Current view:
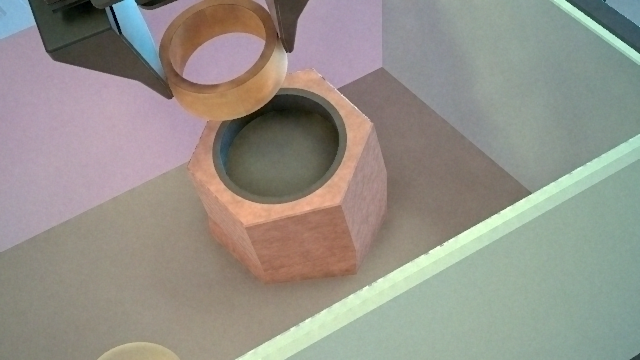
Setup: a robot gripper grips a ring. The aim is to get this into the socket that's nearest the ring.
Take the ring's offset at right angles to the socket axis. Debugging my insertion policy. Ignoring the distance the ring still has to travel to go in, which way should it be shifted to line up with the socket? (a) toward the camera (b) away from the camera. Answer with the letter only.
a

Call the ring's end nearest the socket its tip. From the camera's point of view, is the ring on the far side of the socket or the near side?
The far side

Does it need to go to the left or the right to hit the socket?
right

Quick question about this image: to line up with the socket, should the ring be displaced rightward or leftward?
It should be displaced rightward.

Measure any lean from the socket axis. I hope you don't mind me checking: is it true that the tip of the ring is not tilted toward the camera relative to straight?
No
